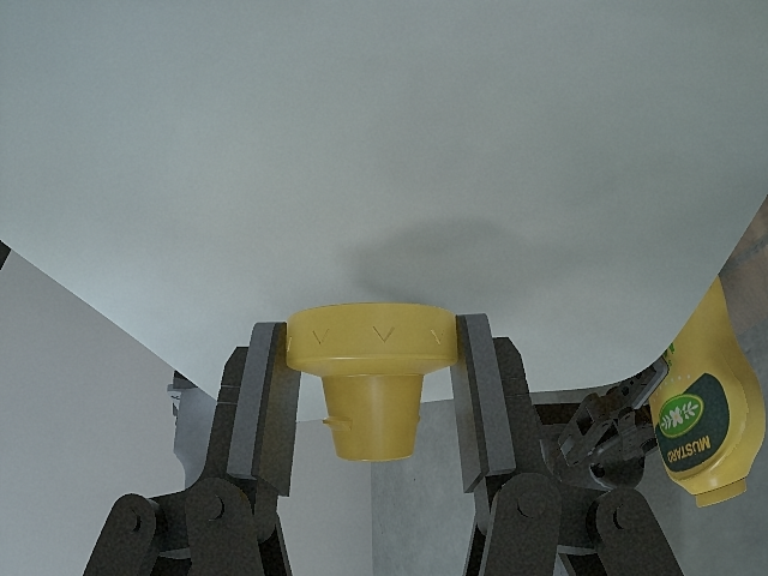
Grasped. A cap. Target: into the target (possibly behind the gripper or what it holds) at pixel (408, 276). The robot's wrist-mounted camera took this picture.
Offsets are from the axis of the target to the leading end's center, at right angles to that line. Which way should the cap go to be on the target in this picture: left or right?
right

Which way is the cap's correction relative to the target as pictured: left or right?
Right

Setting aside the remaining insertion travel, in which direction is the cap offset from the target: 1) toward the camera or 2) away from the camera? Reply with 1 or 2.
2

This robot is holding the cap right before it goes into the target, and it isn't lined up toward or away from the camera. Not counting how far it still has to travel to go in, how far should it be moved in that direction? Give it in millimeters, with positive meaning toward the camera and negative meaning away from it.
+1.9 mm

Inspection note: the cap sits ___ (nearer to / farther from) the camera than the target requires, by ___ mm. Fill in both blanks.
Farther from, 1.9 mm

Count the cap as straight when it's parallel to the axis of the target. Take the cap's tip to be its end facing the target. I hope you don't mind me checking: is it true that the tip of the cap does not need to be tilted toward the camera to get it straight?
Yes

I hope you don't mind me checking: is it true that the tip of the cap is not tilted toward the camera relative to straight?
No

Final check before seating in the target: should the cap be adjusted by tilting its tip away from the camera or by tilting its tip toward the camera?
It should be adjusted by tilting its tip 18° away from the camera.
